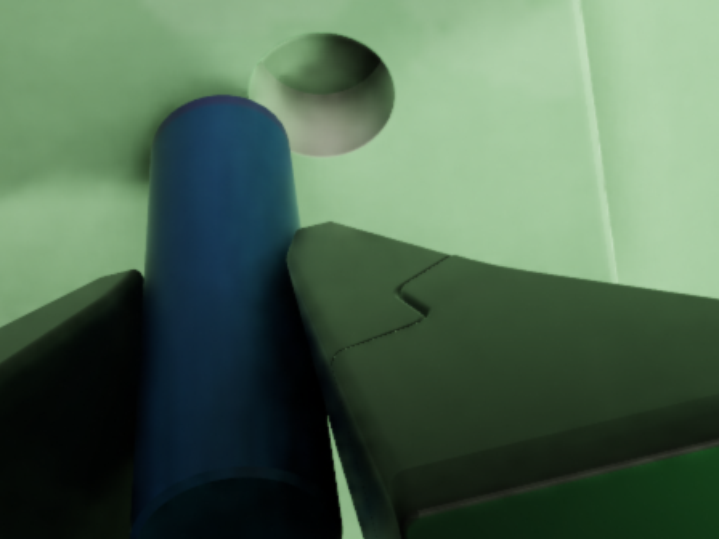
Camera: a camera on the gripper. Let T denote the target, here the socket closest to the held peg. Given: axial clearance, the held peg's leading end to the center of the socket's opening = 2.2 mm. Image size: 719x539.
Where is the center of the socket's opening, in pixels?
[321, 97]
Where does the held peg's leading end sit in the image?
[220, 150]
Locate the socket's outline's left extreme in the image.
[248, 92]
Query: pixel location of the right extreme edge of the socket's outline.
[393, 102]
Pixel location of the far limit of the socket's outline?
[315, 157]
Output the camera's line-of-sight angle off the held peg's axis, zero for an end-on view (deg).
36°
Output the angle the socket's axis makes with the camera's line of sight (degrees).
33°
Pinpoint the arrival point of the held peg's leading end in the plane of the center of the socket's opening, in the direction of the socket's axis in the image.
[222, 139]
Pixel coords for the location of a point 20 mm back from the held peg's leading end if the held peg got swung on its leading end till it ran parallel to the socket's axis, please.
[203, 270]
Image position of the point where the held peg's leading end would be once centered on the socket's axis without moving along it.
[321, 107]
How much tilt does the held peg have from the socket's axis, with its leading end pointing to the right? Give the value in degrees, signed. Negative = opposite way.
-6
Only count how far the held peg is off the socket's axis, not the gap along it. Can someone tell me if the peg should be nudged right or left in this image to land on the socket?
It should be nudged right.
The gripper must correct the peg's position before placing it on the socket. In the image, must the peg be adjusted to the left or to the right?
To the right
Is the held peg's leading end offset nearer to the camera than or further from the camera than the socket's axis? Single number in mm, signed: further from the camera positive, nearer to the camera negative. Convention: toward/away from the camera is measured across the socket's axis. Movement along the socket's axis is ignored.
6.9
